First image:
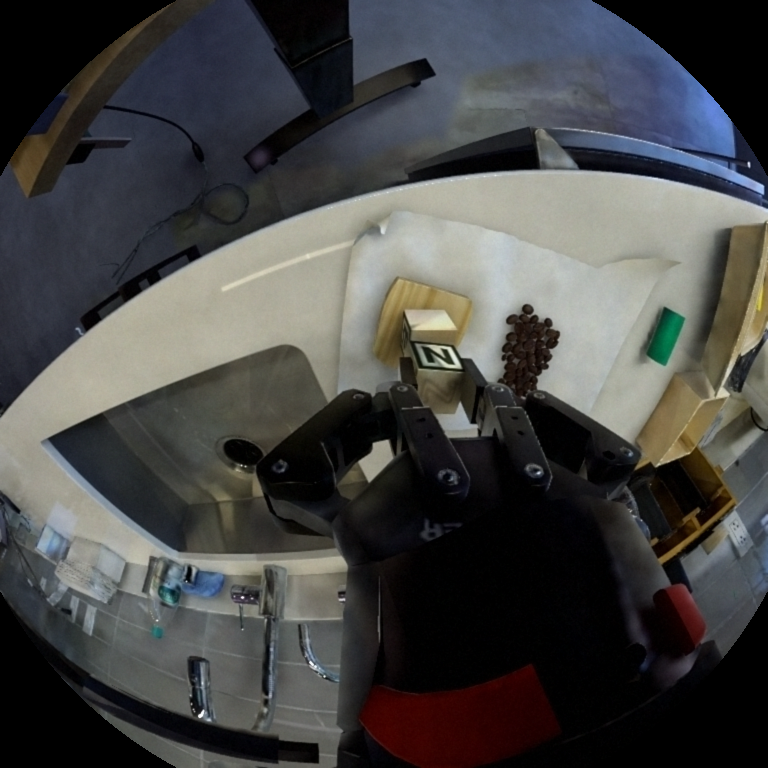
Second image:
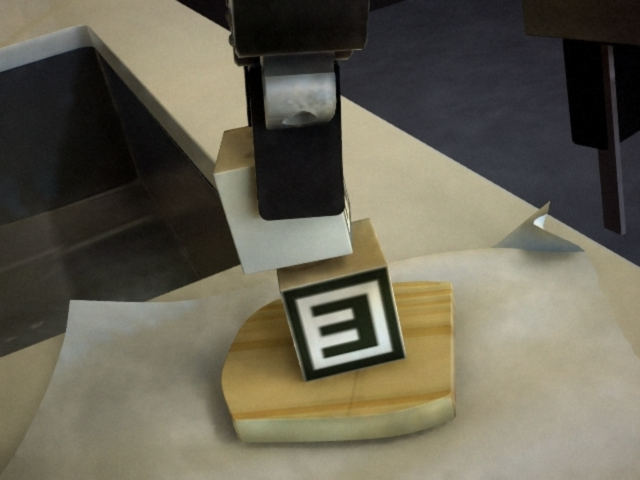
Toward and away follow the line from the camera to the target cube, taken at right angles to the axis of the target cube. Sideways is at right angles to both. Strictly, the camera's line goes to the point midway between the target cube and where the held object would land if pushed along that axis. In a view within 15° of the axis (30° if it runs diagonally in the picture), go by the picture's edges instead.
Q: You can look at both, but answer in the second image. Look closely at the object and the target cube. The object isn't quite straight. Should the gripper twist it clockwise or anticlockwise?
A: anticlockwise
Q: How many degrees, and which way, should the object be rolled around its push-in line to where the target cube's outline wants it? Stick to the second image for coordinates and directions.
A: 6.4° counterclockwise.
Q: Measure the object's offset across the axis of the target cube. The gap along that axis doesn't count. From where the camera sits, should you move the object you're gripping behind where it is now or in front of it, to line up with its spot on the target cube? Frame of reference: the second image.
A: In front
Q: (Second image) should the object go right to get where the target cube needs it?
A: yes
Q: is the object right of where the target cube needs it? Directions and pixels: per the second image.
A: no
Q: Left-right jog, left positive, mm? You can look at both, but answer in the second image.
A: -6.4 mm
